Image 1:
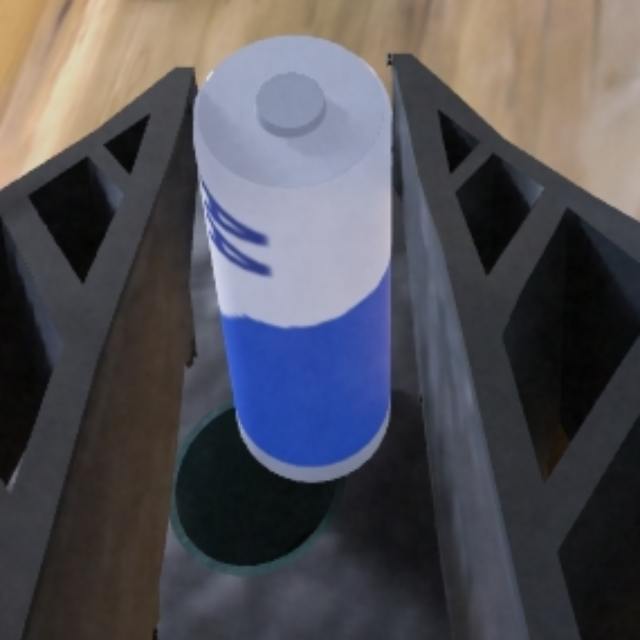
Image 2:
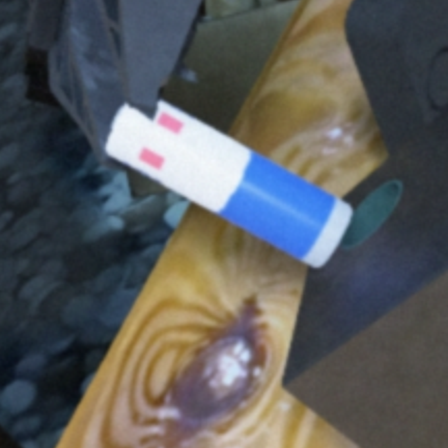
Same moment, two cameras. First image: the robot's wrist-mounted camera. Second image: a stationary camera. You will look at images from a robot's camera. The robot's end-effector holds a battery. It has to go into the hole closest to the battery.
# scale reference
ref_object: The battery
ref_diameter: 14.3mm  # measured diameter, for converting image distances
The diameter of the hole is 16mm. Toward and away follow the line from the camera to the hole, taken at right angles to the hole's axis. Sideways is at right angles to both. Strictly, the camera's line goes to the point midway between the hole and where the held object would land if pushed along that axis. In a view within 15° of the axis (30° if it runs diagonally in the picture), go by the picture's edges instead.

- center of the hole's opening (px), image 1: [255, 479]
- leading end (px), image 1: [313, 411]
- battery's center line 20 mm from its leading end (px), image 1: [305, 307]
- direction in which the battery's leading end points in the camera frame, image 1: [0.04, 0.67, 0.74]
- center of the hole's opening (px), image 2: [369, 214]
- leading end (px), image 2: [336, 238]
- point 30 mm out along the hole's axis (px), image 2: [258, 117]
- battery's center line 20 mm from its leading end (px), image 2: [249, 190]
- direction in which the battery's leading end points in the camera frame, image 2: [0.88, 0.47, 0.09]
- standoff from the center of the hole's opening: 2.2 mm
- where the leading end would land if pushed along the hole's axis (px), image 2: [343, 245]
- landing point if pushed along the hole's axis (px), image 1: [320, 421]

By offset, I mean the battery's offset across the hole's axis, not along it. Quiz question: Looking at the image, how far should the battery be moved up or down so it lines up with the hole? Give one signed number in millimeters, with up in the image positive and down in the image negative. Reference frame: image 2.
+8.0 mm

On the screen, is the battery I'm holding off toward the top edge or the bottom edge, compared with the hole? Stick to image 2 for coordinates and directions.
bottom

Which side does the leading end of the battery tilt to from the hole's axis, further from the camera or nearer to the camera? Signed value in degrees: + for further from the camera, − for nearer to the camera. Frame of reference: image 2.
-8.9

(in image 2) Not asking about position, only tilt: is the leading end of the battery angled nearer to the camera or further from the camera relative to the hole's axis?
nearer

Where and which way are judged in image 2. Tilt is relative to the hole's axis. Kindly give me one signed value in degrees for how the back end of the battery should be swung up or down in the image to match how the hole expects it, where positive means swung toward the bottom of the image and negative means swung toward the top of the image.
-11.3°

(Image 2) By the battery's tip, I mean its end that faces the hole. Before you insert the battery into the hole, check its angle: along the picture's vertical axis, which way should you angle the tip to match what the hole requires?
Down

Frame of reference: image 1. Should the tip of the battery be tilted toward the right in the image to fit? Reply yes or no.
yes
